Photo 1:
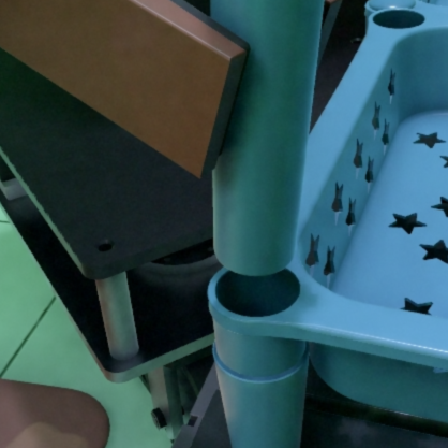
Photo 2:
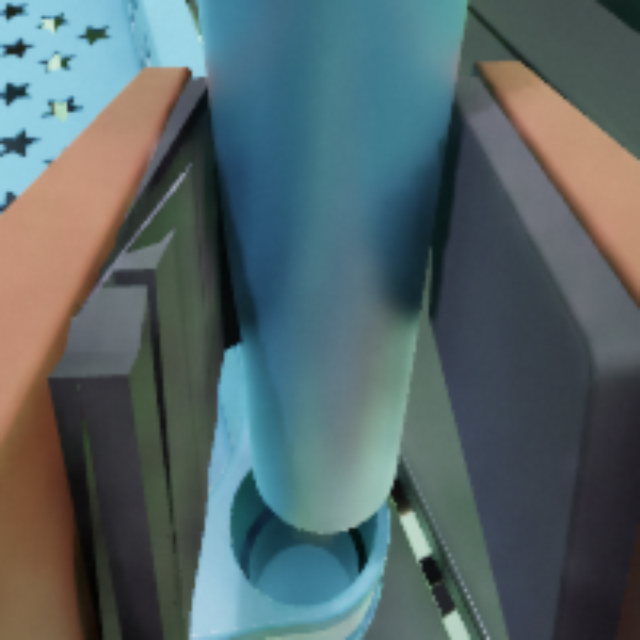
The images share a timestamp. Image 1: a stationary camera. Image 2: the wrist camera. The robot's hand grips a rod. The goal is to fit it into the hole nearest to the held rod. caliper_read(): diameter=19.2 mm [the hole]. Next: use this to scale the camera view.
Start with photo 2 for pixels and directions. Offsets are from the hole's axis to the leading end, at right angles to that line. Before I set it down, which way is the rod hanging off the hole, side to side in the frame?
Right
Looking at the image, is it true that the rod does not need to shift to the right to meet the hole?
Yes
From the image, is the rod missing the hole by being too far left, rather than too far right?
No
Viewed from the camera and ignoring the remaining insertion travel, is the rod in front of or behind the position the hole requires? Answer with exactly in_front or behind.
behind
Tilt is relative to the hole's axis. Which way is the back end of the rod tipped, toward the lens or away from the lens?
Away from the lens
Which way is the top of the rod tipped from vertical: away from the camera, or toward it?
away
